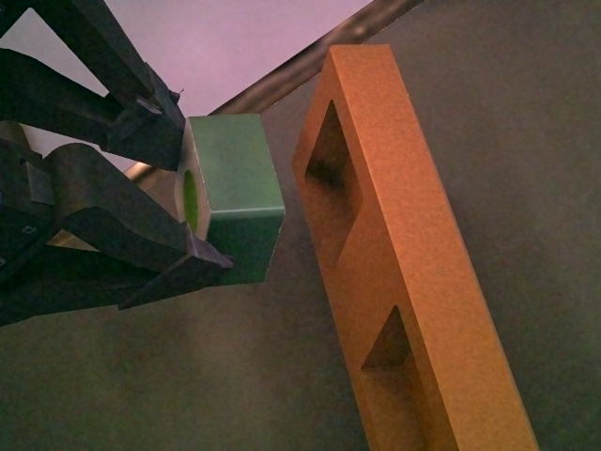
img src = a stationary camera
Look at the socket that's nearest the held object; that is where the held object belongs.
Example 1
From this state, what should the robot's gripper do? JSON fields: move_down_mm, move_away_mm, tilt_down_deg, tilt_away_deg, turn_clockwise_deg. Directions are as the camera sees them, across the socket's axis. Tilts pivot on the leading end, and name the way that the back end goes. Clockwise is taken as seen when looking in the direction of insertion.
{"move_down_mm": -2.5, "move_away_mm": -2.6, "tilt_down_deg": -1, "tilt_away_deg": -1, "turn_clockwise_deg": 0}

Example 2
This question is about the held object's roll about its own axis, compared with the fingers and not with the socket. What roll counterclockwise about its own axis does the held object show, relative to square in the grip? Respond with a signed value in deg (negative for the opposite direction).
-1

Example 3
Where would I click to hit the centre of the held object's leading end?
[261, 198]

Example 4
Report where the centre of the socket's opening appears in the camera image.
[331, 186]

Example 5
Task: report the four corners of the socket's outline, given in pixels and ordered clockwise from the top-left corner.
[331, 96], [364, 199], [331, 275], [303, 176]

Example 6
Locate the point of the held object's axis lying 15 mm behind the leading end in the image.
[212, 202]

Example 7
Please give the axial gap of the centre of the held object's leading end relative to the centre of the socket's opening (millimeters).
21.3 mm

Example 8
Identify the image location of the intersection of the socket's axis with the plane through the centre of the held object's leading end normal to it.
[263, 190]

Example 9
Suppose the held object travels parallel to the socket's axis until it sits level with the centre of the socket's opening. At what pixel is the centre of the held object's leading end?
[329, 195]
